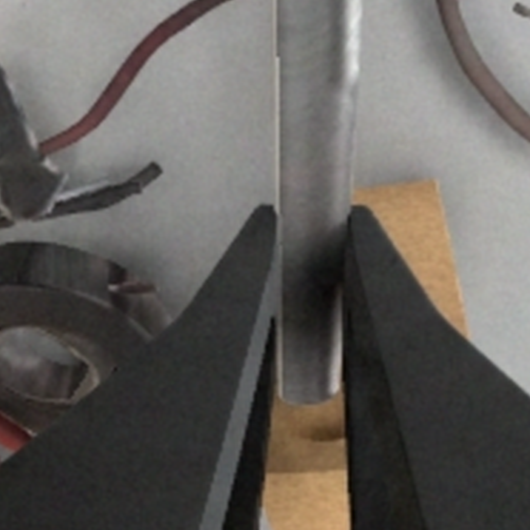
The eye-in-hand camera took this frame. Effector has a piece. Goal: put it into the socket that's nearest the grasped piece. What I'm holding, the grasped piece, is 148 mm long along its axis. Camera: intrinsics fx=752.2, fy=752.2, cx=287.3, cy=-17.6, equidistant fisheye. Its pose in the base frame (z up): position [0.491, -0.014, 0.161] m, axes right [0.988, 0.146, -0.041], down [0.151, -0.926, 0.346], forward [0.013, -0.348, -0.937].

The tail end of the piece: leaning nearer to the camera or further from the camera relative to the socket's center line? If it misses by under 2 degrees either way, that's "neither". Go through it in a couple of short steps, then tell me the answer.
If it were straight, the piece would be seen about 39° from end-on
It's seen about 33° from end-on
Its tail end leans 39 - 33 = 6° nearer to the camera, so its leading end points further from the camera
Final answer: nearer
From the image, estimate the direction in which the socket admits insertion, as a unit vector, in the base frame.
[0.29, -0.96, 0.00]
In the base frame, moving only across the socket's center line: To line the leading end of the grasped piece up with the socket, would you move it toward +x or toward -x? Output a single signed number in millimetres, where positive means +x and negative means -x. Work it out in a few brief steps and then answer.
Move to the right ≈ 2.8 mm, along [0.94, 0.29, -0.17]
Move further from the camera ≈ -1.2 mm, along [-0.17, -0.05, -0.98]
x: 2.8 × 0.94 + -1.2 × -0.17 = 2.8 mm
Final answer: 2.8
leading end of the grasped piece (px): (306, 397)
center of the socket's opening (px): (327, 420)
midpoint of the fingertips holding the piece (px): (312, 235)
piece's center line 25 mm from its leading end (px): (308, 313)
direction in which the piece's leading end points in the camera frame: [0.00, 0.90, 0.43]
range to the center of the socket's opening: 14.6 cm
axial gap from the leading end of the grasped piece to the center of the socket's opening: 6.5 mm
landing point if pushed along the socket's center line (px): (310, 418)
